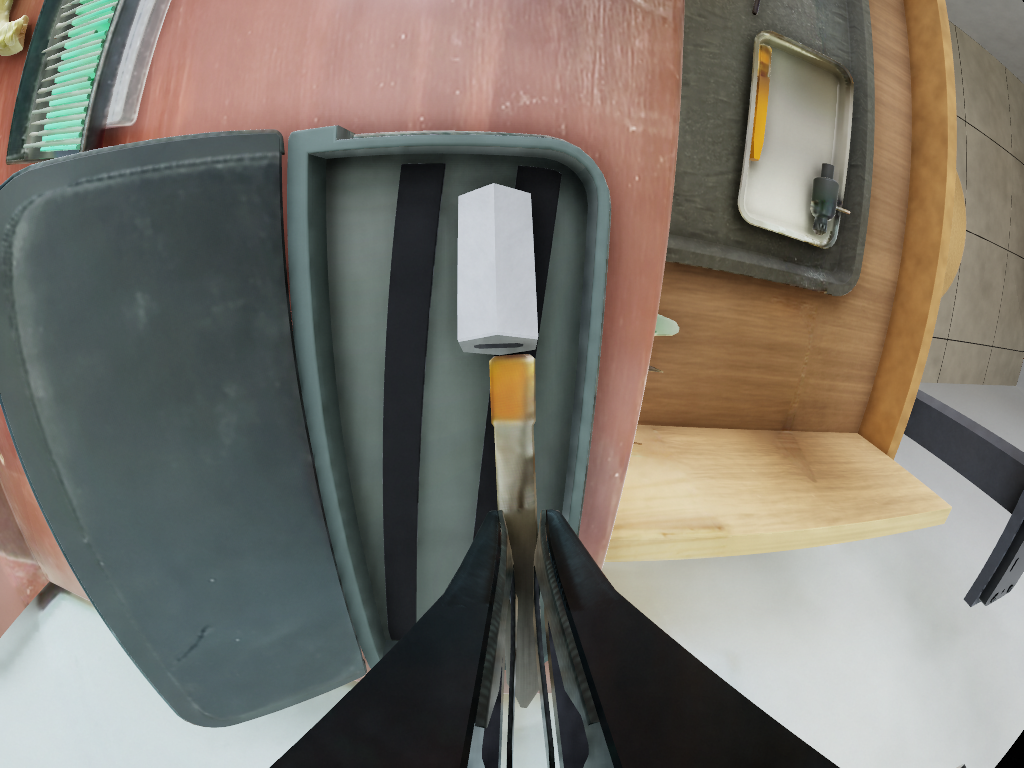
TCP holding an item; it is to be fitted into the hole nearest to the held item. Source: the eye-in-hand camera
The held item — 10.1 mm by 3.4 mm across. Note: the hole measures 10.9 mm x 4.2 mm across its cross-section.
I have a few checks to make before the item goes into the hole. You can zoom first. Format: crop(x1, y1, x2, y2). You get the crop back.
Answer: crop(370, 300, 630, 560)
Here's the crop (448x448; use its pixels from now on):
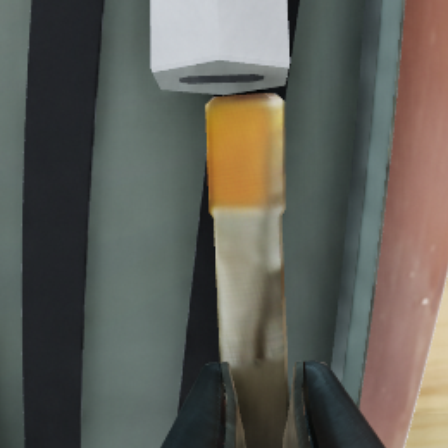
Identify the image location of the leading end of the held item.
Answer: [244, 96]
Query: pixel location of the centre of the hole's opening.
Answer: [221, 79]
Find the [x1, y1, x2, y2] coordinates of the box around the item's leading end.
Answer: [207, 92, 283, 99]
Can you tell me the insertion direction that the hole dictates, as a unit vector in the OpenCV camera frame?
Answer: [-0.03, -0.99, 0.15]
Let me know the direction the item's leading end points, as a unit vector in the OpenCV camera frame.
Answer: [-0.04, -1.00, 0.05]
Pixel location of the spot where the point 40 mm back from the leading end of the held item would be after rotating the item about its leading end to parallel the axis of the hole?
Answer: [254, 412]
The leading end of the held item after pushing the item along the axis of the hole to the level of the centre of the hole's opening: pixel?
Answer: [244, 79]
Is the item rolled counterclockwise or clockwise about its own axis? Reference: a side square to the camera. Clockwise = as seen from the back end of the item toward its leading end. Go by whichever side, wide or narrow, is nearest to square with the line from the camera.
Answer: counterclockwise
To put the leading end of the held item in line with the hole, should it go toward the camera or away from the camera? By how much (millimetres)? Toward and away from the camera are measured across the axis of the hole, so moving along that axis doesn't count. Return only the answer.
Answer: toward, 1 mm
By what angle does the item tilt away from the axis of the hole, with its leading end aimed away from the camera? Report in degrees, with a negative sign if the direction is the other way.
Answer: -6.0
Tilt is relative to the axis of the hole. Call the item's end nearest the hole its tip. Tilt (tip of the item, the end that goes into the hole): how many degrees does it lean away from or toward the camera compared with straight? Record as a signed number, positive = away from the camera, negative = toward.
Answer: -6.0°
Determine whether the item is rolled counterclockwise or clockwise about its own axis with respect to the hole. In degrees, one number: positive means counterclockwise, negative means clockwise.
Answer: 15.8
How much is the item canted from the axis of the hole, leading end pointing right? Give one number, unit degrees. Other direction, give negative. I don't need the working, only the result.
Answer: -0.4
